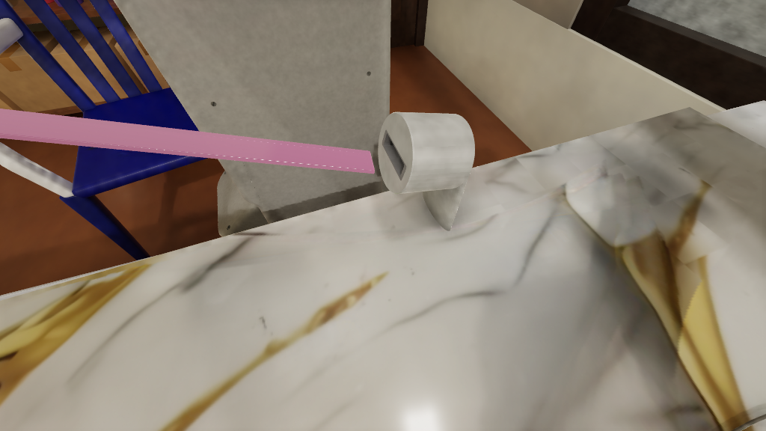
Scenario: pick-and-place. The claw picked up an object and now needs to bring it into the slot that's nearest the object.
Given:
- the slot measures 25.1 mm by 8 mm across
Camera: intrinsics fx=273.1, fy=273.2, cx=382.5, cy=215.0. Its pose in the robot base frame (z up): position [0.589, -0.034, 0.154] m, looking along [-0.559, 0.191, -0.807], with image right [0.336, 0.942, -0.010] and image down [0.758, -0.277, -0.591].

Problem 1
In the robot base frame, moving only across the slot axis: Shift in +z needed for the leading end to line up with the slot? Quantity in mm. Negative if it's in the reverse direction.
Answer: 7

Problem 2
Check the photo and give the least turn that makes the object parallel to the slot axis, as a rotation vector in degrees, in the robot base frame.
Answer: [0, 3, 13]

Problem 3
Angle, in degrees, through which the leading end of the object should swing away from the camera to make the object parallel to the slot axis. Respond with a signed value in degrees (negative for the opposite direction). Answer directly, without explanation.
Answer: 11

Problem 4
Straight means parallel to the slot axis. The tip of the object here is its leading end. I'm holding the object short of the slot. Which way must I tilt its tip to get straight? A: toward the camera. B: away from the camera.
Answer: B

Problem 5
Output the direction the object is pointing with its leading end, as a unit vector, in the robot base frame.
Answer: [0.23, 0.94, -0.24]

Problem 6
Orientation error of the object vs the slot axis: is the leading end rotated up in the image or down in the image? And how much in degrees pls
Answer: 8 degrees down

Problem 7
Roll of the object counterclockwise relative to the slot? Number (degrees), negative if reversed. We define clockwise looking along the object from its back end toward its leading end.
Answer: 8

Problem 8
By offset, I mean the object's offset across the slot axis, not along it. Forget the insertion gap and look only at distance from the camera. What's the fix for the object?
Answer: Move it toward the camera.

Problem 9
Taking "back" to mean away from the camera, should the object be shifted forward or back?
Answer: forward

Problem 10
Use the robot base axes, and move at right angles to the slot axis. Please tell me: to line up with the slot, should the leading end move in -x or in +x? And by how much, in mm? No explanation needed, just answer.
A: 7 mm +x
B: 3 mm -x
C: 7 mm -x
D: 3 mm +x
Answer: D

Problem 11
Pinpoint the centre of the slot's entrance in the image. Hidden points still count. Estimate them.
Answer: [393, 154]

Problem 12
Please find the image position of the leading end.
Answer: [372, 162]

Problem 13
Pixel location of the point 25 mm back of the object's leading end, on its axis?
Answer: [324, 156]

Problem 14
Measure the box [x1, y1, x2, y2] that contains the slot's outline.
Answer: [383, 132, 404, 177]

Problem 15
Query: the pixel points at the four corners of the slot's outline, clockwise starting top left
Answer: [386, 132], [404, 165], [399, 177], [383, 145]

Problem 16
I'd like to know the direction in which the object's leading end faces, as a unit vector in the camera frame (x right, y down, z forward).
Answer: [0.97, 0.06, 0.24]

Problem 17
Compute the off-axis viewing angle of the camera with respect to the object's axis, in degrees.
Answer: 79

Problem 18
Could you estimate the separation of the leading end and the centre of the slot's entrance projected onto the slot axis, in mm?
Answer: 9

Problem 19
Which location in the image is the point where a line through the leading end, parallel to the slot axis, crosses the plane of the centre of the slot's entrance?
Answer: [387, 161]
